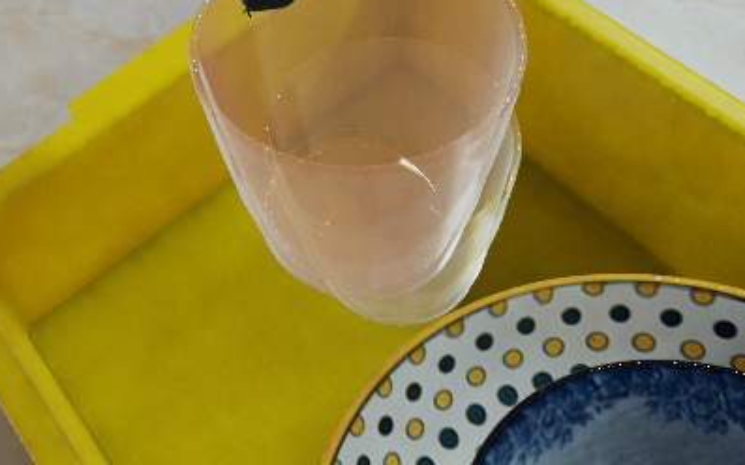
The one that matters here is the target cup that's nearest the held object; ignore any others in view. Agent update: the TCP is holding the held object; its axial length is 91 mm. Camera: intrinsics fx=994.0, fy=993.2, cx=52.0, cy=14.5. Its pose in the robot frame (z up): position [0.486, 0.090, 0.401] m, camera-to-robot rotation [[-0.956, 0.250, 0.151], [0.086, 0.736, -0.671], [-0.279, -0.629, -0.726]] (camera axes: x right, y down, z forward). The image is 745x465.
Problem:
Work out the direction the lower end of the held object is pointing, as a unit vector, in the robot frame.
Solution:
[0.04, 0.02, -1.00]
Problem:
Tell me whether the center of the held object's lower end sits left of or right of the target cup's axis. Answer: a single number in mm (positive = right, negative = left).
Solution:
-11.6
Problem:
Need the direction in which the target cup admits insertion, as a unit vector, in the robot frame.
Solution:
[0.00, 0.00, -1.00]
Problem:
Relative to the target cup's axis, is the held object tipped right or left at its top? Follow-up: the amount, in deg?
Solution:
2.0° right
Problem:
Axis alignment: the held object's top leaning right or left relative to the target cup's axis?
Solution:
right
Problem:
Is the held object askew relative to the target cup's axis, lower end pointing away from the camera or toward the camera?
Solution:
toward
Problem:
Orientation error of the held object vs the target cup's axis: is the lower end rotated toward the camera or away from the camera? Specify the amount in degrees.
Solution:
1.7° toward
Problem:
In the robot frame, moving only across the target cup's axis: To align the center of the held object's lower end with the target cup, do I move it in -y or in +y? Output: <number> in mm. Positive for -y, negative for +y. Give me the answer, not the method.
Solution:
+28.2
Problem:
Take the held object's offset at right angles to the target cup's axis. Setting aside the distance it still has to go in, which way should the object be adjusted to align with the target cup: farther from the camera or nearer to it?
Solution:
Farther
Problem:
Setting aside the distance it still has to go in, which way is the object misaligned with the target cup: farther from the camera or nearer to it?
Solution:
Nearer
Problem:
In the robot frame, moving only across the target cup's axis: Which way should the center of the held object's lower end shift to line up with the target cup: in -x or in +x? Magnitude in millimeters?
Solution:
18.1 mm -x
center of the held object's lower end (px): (357, 212)
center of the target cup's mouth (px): (386, 133)
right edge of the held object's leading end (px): (459, 211)
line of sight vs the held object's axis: 30.1°
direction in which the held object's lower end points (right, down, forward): [0.24, 0.65, 0.72]
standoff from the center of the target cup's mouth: 2.4 mm
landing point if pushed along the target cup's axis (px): (357, 216)
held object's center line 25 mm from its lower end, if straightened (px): (352, 173)
